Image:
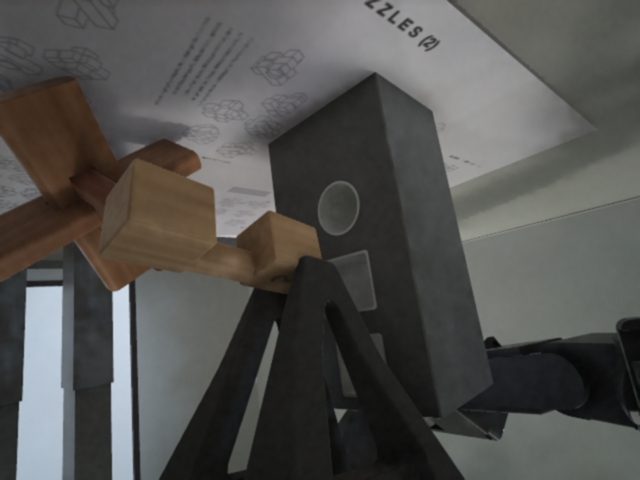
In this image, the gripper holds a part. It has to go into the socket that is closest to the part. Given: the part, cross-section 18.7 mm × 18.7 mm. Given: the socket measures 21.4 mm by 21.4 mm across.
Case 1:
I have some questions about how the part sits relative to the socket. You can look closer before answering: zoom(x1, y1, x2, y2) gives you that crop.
zoom(60, 70, 430, 440)
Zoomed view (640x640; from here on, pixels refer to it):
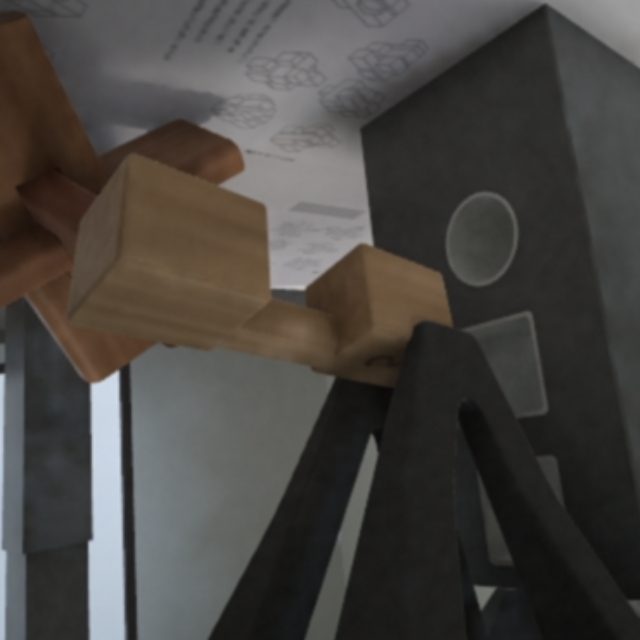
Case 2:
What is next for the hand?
Tilt the part's rear end 11° toward the bottom of the picture, pivoting on its leading end. Twist it 15° clockwise, as seen from its rear end. Move the part 8.5 mm toward the bottom of the picture and 1.1 mm to the far side. Then push it straight in.
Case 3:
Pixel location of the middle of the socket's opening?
[499, 369]
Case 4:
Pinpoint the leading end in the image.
[420, 331]
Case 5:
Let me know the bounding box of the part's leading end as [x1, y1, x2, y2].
[384, 271, 461, 390]
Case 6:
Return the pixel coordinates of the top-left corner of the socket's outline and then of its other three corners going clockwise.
[461, 333], [528, 315], [544, 409], [473, 419]
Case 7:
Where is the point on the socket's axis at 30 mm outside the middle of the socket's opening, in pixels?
[406, 373]
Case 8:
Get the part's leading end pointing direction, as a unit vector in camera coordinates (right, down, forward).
[0.69, 0.25, 0.68]
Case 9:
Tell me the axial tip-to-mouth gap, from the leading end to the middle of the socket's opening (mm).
27.1 mm
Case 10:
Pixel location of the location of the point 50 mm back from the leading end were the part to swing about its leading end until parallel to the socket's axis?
[175, 326]
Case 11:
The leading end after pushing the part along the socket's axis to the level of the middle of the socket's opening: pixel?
[502, 333]
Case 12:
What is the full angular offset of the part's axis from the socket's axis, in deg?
11°
